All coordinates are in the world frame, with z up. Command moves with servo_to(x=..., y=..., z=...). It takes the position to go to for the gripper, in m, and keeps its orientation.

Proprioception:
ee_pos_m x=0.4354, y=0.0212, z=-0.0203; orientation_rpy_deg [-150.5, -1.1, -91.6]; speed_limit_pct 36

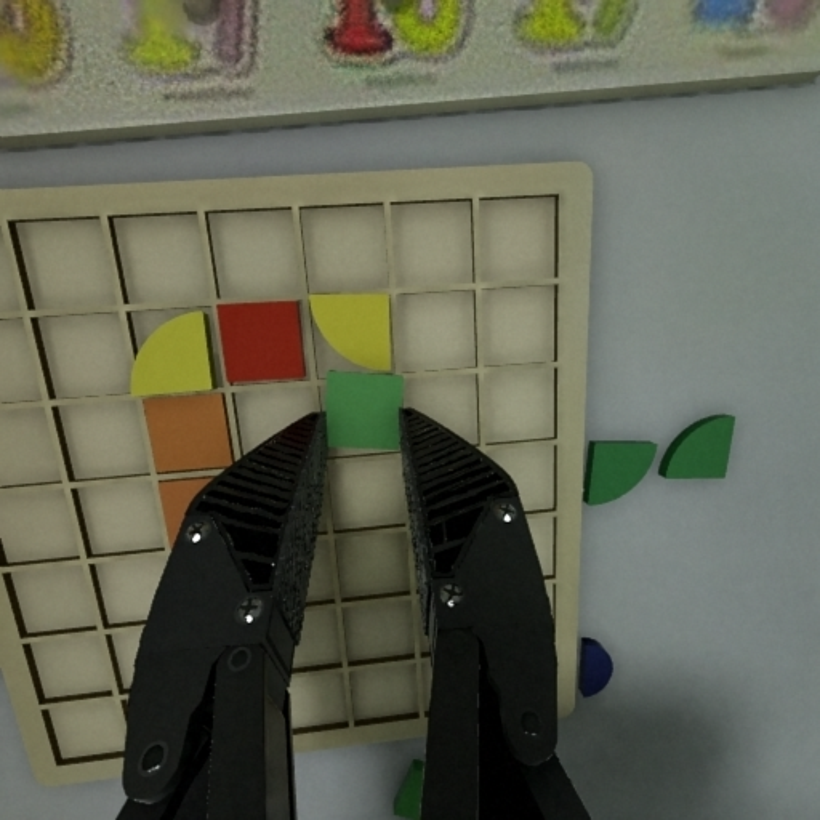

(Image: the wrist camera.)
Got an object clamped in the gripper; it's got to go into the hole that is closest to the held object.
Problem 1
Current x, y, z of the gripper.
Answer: x=0.4354, y=0.0212, z=-0.0203
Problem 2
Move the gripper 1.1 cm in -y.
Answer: servo_to(x=0.4354, y=0.0102, z=-0.0203)
